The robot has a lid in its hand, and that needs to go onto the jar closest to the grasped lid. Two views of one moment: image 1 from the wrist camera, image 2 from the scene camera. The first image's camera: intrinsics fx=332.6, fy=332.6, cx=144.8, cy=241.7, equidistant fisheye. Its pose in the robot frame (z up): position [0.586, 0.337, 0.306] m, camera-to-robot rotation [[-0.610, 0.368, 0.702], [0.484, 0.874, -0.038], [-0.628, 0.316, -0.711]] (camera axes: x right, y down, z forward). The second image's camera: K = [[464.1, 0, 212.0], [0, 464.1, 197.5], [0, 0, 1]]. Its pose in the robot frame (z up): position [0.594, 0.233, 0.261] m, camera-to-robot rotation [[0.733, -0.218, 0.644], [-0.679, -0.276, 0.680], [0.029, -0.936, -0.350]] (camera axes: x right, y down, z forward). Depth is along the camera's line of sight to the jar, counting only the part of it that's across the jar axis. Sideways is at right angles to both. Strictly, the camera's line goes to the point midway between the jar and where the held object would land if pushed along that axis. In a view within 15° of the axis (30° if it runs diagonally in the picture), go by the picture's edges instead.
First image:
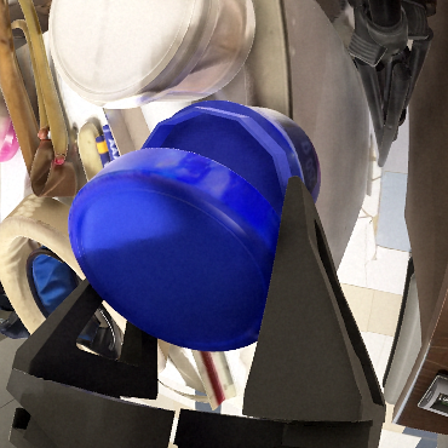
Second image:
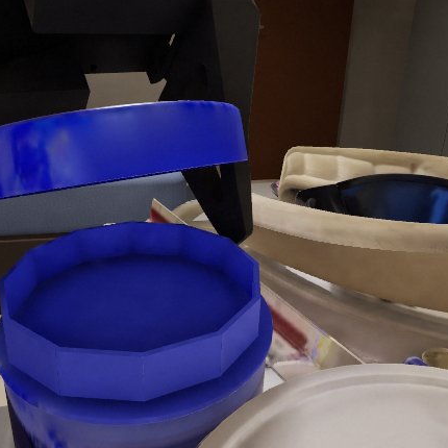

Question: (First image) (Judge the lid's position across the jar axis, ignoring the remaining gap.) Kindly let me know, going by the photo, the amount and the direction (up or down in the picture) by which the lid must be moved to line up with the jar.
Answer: Up, 13.7 mm
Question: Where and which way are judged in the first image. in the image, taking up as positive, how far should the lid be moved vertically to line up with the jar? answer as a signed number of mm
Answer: +13.7 mm
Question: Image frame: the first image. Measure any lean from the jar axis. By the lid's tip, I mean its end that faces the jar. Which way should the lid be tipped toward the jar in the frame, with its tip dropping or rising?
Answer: dropping
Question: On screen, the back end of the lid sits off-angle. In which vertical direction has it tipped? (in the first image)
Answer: Down
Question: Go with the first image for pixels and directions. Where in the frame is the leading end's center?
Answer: [181, 251]
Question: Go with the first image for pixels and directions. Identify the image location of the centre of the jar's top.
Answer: [200, 198]
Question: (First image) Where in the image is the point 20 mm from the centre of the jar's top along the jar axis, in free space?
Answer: [171, 211]
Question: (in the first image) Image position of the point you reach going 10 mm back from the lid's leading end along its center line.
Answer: [169, 271]
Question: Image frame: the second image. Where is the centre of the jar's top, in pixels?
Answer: [135, 271]
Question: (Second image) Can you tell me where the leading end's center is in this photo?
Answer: [115, 181]
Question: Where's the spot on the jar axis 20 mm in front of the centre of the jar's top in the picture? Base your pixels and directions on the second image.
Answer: [133, 203]
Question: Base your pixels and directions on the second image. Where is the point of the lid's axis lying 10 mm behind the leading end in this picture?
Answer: [109, 145]
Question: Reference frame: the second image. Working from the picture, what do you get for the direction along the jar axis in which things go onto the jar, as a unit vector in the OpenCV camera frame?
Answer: [-0.03, 0.94, 0.35]
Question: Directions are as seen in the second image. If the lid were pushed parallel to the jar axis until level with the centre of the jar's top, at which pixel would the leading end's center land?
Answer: [118, 250]
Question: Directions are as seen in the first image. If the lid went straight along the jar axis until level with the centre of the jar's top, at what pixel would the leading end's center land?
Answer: [211, 232]
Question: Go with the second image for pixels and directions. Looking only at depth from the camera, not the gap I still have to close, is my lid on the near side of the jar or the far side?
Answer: It's on the far side.
